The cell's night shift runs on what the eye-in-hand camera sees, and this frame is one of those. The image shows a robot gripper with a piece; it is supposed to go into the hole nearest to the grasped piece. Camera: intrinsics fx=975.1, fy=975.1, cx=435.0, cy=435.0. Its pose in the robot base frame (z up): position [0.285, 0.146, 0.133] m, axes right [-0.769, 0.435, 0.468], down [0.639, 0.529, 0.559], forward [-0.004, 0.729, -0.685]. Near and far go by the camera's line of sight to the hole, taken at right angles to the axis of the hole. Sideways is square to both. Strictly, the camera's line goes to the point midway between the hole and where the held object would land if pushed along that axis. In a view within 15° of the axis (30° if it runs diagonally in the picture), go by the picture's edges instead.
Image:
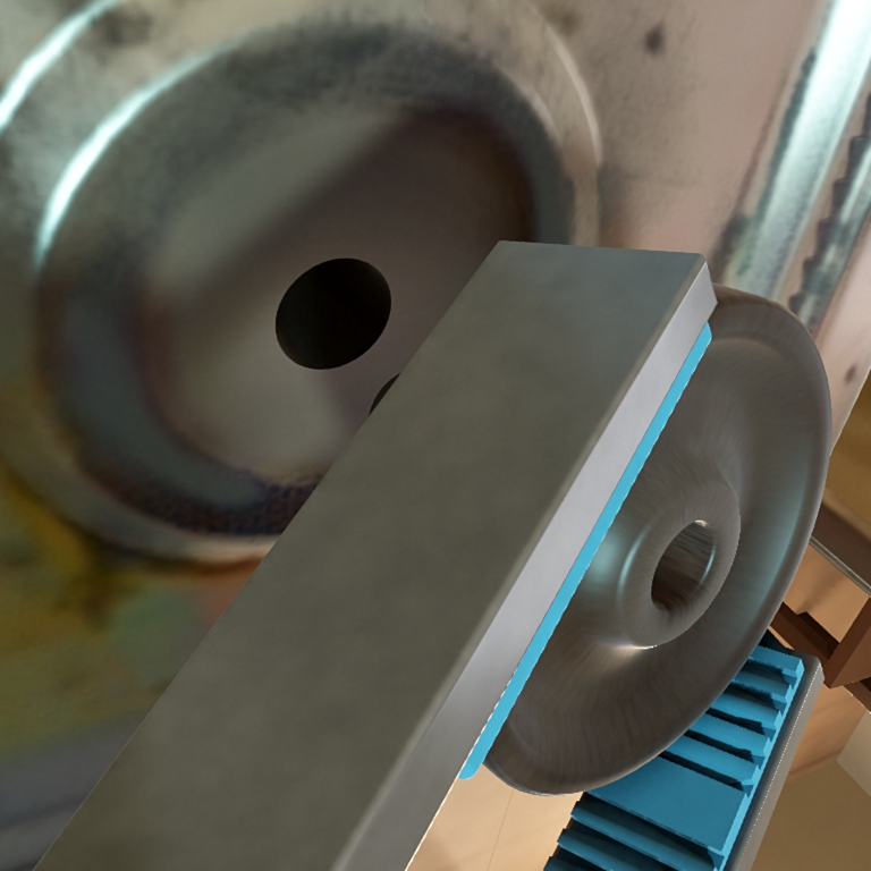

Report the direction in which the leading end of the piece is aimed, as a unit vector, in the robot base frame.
[0.25, 0.05, -0.97]
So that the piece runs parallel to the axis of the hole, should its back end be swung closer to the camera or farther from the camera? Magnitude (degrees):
farther, 3 degrees
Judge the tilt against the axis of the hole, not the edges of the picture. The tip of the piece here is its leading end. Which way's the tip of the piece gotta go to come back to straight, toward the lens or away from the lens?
Toward
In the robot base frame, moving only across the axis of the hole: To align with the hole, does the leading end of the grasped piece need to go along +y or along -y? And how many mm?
-y, 3.0 mm
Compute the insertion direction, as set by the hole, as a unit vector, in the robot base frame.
[0.00, 0.00, -1.00]
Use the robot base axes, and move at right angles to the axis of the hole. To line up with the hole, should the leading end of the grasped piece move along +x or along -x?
-x
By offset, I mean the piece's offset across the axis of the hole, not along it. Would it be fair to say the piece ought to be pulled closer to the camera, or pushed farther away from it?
pulled
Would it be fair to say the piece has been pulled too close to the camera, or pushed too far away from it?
pushed
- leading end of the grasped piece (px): [403, 412]
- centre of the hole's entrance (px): [334, 315]
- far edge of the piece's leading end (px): [426, 439]
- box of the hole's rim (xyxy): [275, 257, 391, 369]
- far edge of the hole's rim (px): [365, 352]
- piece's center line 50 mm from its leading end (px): [659, 554]
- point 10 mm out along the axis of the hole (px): [359, 344]
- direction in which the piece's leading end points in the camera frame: [-0.63, -0.35, 0.70]
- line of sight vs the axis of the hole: 38 degrees
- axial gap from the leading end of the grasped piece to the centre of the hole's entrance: 25.6 mm
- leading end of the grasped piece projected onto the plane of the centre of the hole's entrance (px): [337, 331]
